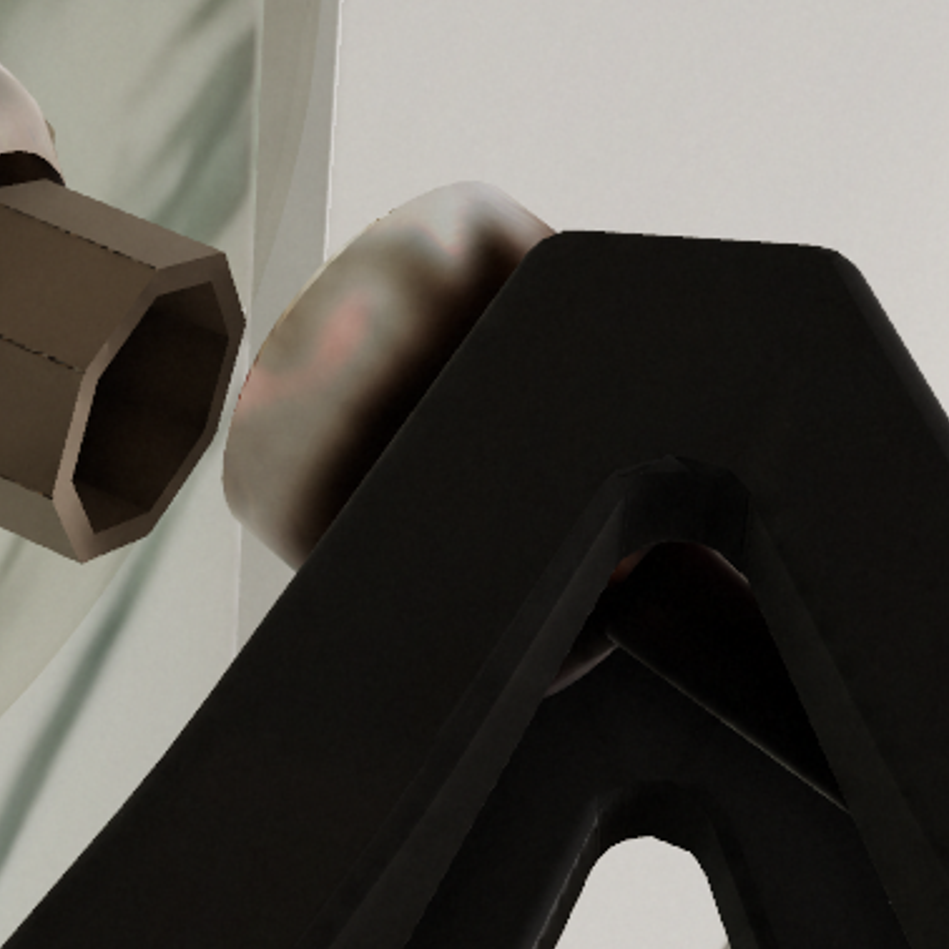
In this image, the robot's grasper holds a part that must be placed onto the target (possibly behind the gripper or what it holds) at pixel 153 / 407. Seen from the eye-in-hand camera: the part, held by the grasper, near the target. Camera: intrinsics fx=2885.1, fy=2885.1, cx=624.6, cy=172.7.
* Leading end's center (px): [360, 346]
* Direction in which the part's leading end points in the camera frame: [-0.73, -0.54, 0.42]
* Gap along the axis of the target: 6 mm
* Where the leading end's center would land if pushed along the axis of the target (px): [254, 302]
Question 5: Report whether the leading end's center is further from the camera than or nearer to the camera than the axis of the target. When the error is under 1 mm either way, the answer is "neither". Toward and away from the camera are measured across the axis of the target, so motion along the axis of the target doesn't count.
Further
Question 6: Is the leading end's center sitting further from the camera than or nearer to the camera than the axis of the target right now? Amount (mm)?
6 mm further
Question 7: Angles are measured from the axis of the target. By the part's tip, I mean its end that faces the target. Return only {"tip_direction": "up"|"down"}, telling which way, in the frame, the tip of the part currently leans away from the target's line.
{"tip_direction": "up"}
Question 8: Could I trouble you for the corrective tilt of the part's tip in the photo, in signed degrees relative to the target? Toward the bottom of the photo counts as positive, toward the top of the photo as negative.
+15°
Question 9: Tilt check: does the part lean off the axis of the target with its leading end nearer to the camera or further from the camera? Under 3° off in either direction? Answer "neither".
Further
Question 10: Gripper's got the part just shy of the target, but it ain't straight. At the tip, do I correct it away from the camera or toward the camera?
Toward
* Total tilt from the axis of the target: 16°
